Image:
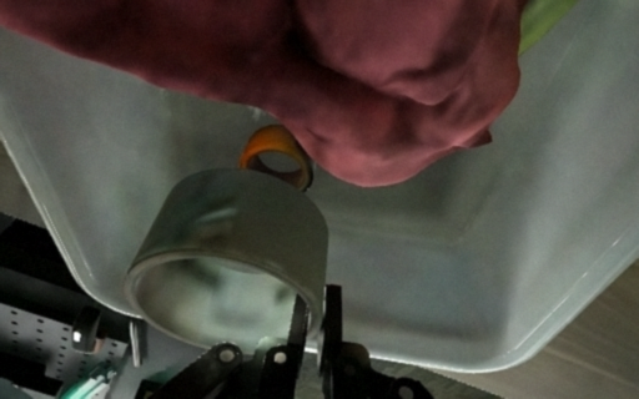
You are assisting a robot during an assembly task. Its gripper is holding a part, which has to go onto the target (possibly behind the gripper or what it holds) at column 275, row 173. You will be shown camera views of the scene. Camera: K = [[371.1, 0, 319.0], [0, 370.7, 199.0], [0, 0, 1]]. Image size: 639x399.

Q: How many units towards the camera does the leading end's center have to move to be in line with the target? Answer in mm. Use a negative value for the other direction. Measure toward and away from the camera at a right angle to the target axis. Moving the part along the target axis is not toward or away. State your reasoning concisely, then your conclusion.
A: Leading end at [247, 231], target at [275, 173]
Gap along the axis ≈ 54.0 mm
Pushed straight on, it lands at [269, 170]
Its miss has a component of 0.4 px towards the camera
Scale that way ≈ 1.25 px/mm
Offset = 0.4 / 1.25 = 0.3 mm
Answer: -0.3
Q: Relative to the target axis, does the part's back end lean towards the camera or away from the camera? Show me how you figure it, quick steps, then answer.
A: Leading end at [247, 231]
30 mm back along its center line: [233, 281]
If it were straight, that would be at [230, 278]
The difference has a component of 2.4 px away from the camera
At about 1.29 px/mm, that's 2.4 / 1.29 = 1.9 mm
Its back end leans asin(1.9 / 30) = 4° that way, so its leading end points towards the camera
Answer: Away
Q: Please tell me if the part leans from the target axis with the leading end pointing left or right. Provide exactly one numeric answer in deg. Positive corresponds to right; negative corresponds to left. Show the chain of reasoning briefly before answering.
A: Leading end at [247, 231]
30 mm back along its center line: [233, 281]
If it were straight, that would be at [230, 278]
The difference has a component of 3.4 px right
At about 2.21 px/mm, that's 3.4 / 2.21 = 1.5 mm
Its back end leans asin(1.5 / 30) = 3° that way, so its leading end points left
Answer: -3
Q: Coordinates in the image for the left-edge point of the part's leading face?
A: [161, 208]
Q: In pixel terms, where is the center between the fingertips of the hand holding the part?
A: [316, 295]
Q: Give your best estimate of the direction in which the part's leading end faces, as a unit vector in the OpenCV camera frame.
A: [0.08, -0.70, 0.71]
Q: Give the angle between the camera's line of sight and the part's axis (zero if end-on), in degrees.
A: 52°
